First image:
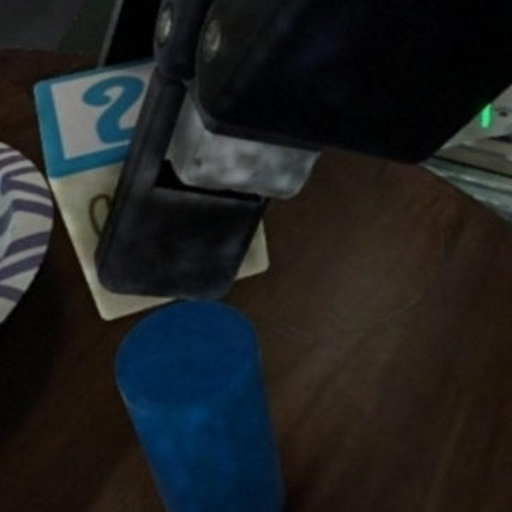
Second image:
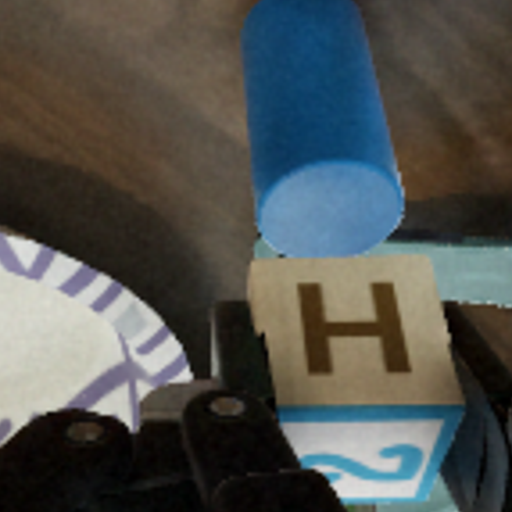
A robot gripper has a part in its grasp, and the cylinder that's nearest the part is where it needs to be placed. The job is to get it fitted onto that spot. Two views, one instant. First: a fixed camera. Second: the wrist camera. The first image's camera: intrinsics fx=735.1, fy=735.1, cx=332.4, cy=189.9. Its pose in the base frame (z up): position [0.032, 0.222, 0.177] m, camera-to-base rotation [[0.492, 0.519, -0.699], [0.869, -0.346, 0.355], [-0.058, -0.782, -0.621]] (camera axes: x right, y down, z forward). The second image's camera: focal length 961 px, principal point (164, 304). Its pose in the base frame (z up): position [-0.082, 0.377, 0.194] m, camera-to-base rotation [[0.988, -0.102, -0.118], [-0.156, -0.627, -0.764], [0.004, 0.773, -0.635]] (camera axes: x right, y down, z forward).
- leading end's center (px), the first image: (171, 243)
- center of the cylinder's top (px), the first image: (186, 350)
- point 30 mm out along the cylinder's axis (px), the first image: (155, 241)
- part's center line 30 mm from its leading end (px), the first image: (133, 107)
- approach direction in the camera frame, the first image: [0.06, 0.78, 0.62]
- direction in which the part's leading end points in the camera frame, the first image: [0.07, 0.78, 0.63]
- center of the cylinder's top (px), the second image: (329, 215)
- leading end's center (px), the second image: (329, 308)
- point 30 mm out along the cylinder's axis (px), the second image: (348, 336)
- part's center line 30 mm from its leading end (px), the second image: (351, 456)
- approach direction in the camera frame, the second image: [0.00, -0.77, 0.63]
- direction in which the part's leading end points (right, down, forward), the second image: [-0.01, -0.78, 0.63]
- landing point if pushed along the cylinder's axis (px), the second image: (314, 206)
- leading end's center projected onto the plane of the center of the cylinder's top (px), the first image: (195, 334)
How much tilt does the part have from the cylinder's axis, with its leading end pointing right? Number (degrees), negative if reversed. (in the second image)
0
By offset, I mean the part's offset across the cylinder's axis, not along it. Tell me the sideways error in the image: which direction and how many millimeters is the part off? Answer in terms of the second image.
Left, 2.6 mm
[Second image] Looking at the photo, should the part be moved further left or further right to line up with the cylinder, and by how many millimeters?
Further right, 2.6 mm
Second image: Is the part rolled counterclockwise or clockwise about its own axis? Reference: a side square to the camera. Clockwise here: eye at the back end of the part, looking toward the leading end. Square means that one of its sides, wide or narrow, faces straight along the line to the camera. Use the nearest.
clockwise
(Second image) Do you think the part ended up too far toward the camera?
Yes
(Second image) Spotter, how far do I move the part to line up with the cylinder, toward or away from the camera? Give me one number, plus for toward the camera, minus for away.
-3.3 mm
